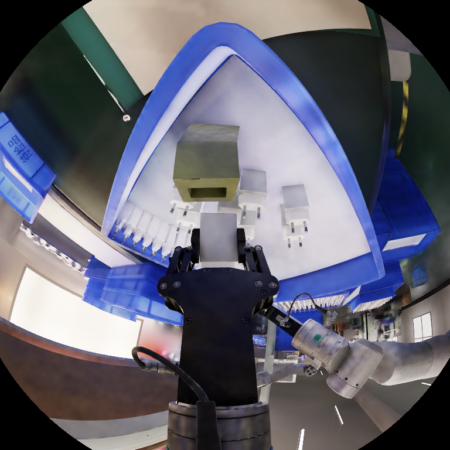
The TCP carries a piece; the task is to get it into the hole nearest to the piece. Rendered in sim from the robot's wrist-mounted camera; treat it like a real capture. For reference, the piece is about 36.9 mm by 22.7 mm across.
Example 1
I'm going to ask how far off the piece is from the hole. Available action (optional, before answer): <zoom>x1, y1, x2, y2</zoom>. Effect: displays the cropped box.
<zoom>160, 160, 290, 290</zoom>
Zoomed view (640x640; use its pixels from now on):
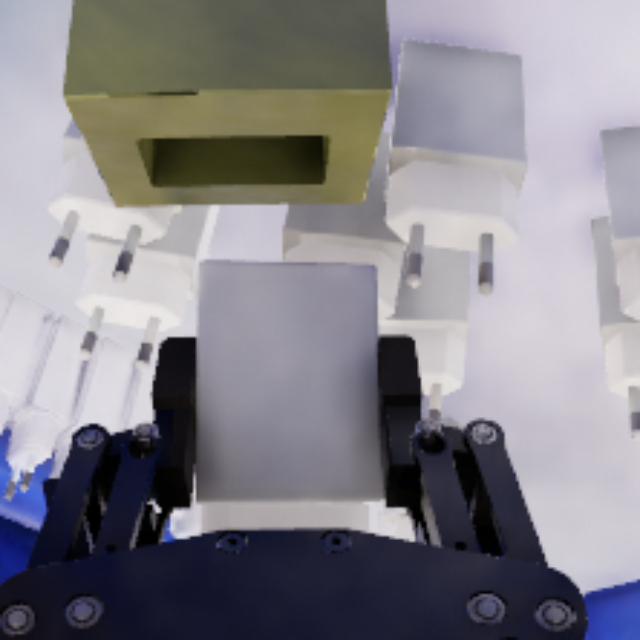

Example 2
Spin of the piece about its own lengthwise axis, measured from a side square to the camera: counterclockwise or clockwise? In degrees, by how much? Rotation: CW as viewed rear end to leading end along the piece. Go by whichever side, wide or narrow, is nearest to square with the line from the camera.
6 degrees clockwise

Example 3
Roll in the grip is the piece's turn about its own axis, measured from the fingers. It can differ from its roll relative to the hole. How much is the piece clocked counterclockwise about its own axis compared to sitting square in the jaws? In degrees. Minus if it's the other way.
-8

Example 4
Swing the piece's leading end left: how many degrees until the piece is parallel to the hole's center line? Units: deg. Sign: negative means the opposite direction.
+1

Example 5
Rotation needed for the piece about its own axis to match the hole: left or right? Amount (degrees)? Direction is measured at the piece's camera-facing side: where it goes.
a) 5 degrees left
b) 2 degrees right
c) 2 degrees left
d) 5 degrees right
a

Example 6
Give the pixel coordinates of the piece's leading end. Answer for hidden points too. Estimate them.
(283, 275)

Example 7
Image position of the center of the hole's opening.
(235, 162)

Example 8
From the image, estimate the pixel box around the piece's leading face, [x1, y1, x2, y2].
[197, 257, 378, 291]

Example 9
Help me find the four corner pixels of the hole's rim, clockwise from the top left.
(135, 138), (331, 135), (324, 184), (151, 187)

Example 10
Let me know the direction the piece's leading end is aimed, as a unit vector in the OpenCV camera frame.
[-0.01, -0.97, 0.23]

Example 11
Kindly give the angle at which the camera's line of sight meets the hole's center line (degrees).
66

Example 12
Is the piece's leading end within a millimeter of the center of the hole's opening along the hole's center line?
no

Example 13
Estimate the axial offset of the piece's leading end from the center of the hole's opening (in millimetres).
26.9

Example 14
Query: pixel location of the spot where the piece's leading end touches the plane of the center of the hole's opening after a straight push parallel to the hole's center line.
(282, 161)

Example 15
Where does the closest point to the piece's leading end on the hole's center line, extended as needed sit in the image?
(234, 276)
